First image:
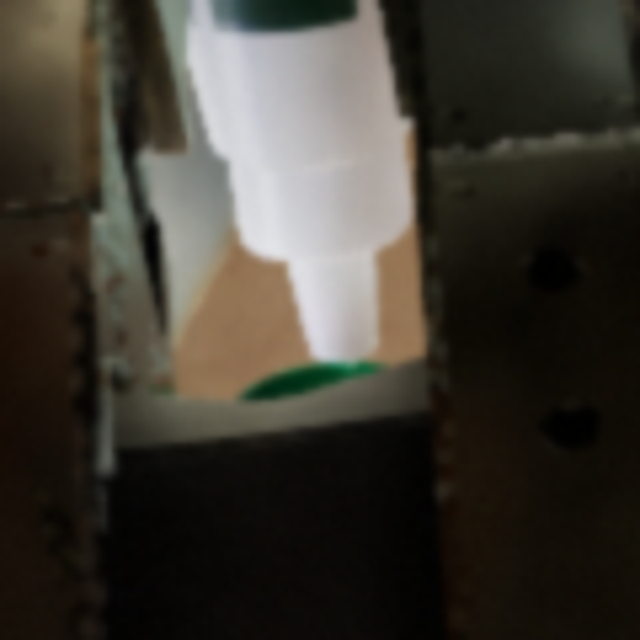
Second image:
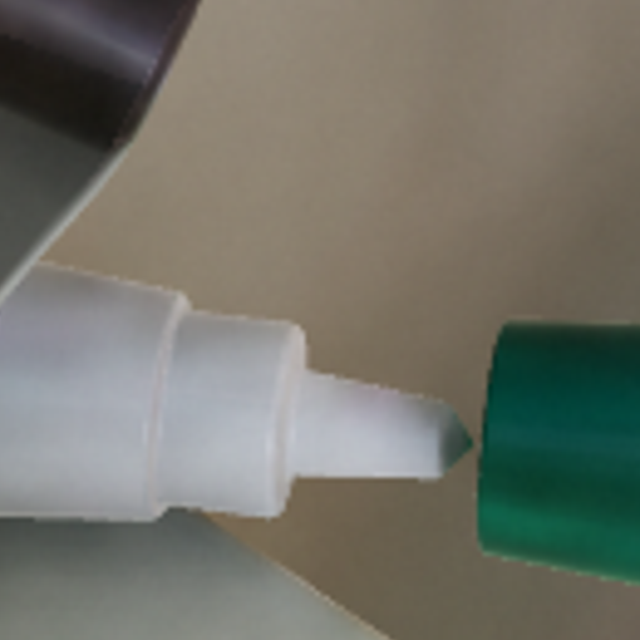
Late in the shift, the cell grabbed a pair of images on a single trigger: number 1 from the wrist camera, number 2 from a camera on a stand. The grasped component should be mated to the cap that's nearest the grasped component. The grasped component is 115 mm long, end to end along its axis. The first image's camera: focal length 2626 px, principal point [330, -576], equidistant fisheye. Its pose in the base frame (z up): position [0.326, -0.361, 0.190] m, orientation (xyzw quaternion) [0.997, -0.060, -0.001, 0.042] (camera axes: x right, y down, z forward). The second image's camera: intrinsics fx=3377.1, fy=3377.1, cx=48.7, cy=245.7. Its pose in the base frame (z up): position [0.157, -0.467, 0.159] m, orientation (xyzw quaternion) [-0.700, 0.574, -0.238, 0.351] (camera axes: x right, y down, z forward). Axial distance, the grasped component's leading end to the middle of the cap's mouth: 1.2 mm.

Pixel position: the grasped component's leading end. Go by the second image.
[475, 444]
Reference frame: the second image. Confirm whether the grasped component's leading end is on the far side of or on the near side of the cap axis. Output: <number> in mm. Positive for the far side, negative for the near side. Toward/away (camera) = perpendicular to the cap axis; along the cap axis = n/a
3.0
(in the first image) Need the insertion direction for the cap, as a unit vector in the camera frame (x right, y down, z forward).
[0.12, 0.99, 0.08]
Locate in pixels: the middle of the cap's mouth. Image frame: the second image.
[491, 436]
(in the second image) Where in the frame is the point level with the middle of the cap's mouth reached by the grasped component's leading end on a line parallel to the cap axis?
[494, 446]
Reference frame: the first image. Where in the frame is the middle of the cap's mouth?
[326, 401]
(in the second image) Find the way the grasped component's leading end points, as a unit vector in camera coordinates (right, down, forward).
[0.97, 0.11, -0.20]
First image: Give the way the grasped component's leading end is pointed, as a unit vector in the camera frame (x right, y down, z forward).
[0.12, 0.99, 0.11]
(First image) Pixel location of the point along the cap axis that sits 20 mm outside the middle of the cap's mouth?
[293, 158]
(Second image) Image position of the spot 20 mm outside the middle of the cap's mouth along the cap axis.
[184, 403]
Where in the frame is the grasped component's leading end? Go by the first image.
[347, 370]
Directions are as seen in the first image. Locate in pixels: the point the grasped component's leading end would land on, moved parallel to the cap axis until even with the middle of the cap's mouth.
[348, 385]
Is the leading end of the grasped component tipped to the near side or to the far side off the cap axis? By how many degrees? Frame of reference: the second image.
1.2° to the far side
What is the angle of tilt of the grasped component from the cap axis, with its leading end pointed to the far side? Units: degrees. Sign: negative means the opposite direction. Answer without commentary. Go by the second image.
1.2
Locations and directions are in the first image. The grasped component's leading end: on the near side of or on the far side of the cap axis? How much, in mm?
2.4 mm to the far side
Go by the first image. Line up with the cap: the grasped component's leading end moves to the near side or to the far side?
Near side
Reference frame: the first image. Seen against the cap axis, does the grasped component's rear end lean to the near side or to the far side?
Near side
